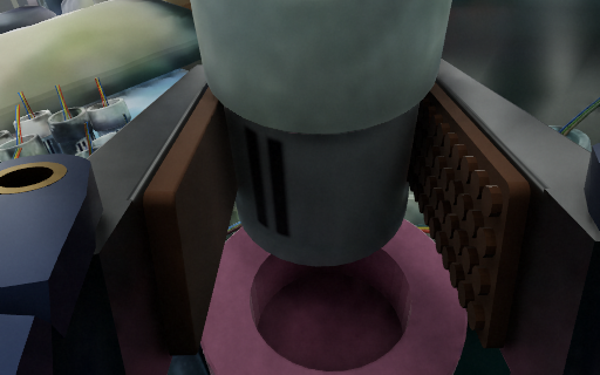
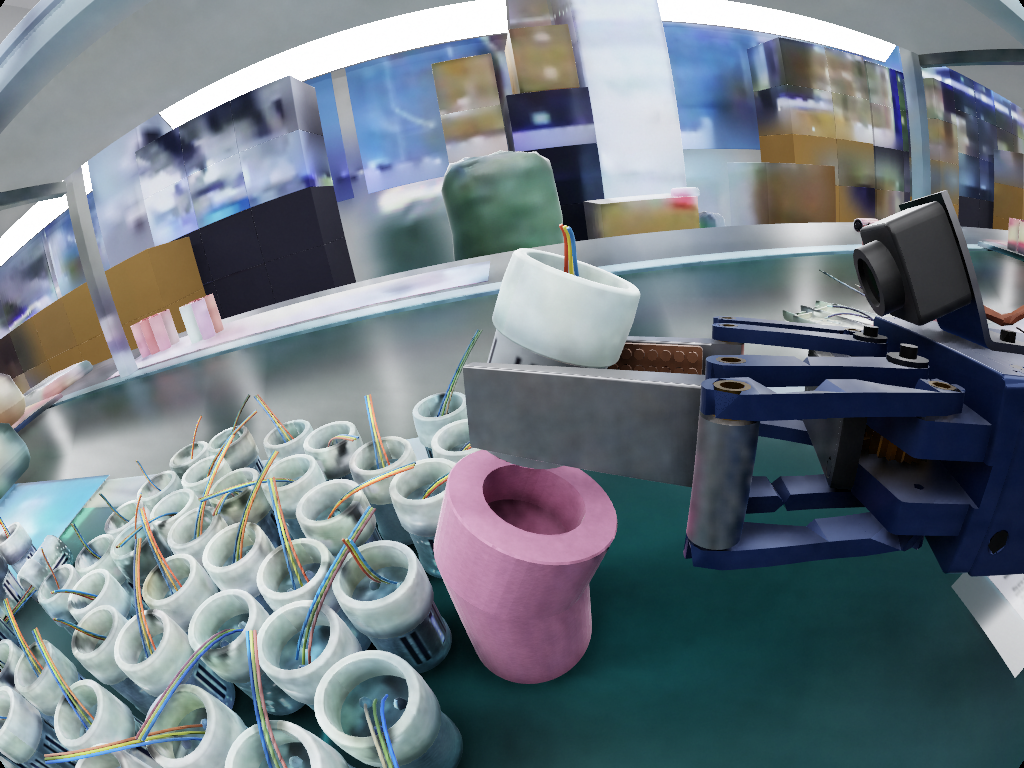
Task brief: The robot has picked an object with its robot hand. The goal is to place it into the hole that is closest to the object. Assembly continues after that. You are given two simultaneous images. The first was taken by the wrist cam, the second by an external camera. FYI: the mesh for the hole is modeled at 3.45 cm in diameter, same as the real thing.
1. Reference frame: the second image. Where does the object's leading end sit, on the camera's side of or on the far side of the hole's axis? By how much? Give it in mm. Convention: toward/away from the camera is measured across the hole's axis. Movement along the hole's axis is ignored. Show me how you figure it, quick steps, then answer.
The second image: leading end at (522, 435), hole at (535, 496)
The first image: leading end at (320, 198), hole at (330, 294)
Let g be the gap along the axis, d the offset away from the second image's camera, and s the offset to the right in the second image
s ≈ -9.9 mm
In the second image it looks 16.2 mm out along the axis: 0.8 g + 0.6 d + 0.03 s = 16.2
In the first image it looks -2.3 mm across the axis (right is positive): 0.94 d + 0.33 s = -2.3
Solving: g = 19.8 mm, d = 1.0 mm
Answer: Far side, 1.0 mm
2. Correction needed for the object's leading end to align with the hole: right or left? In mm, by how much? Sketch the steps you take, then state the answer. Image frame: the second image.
Leading end at (522, 435), hole at (535, 496)
Gap along the axis ≈ 19.7 mm
Pushed straight in, it lands at (506, 485)
Its miss has a component of 30.7 px left
Scale that way ≈ 3.09 px/mm
Offset = 30.7 / 3.09 = 9.9 mm
Answer: Right, 9.9 mm
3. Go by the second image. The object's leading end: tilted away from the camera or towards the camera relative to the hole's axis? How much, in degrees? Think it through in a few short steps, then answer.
If it were straight, the object would be seen about 60° from end-on
It's seen about 59° from end-on
Its back end leans 60 - 59 = 1° towards the camera, so its leading end points away from the camera
Answer: Away, 1°
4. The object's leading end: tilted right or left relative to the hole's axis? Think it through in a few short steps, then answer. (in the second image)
Leading end at (522, 435)
50 mm back along its center line: (575, 276)
If it were straight, that would be at (570, 274)
The difference has a component of 5.4 px right
At about 3.82 px/mm, that's 5.4 / 3.82 = 1.4 mm
Its back end leans asin(1.4 / 50) = 2° that way, so its leading end points left
Answer: Left
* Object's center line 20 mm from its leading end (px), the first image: (320, 121)
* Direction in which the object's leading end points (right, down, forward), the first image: [0.03, 0.68, 0.73]
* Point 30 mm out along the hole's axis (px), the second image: (563, 418)
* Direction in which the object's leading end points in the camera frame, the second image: [-0.27, 0.87, 0.42]
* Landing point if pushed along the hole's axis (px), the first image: (321, 257)
